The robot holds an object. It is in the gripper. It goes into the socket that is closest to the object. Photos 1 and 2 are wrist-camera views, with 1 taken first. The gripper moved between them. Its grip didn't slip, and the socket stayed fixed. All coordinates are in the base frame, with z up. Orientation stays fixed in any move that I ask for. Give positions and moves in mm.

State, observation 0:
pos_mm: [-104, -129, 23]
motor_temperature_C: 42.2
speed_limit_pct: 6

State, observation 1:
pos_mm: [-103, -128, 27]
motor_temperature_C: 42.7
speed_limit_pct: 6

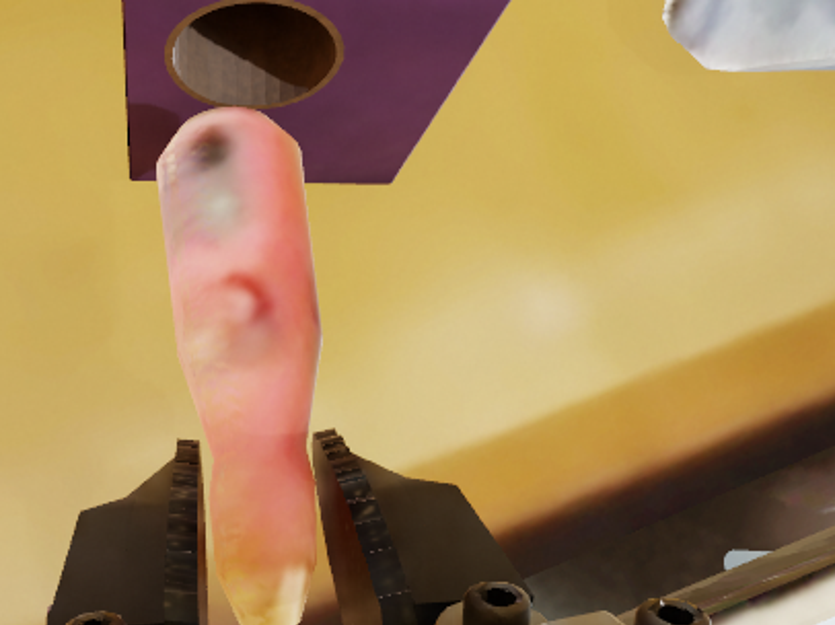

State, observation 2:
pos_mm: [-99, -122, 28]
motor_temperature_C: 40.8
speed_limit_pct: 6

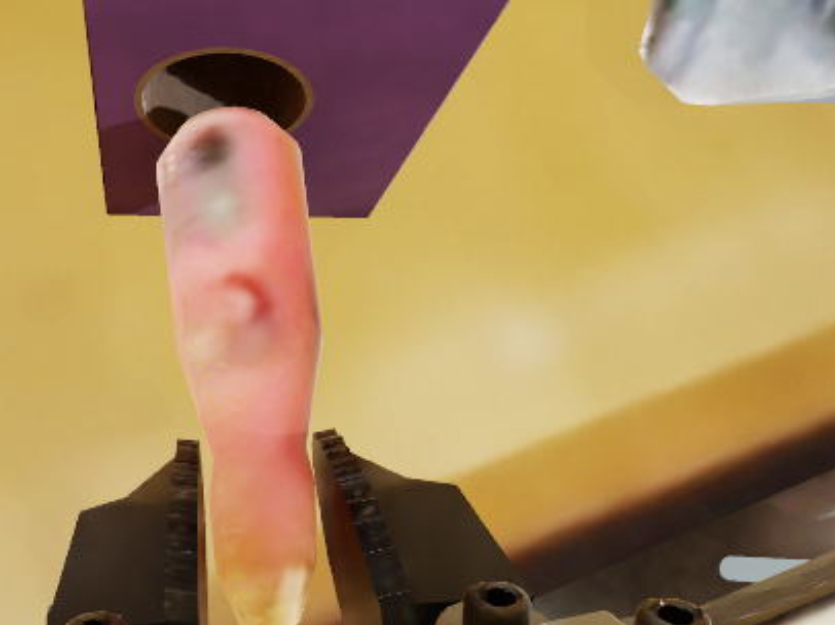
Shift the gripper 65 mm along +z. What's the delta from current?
[0, 0, 65]
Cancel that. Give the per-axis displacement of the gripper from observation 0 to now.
[5, 7, 5]
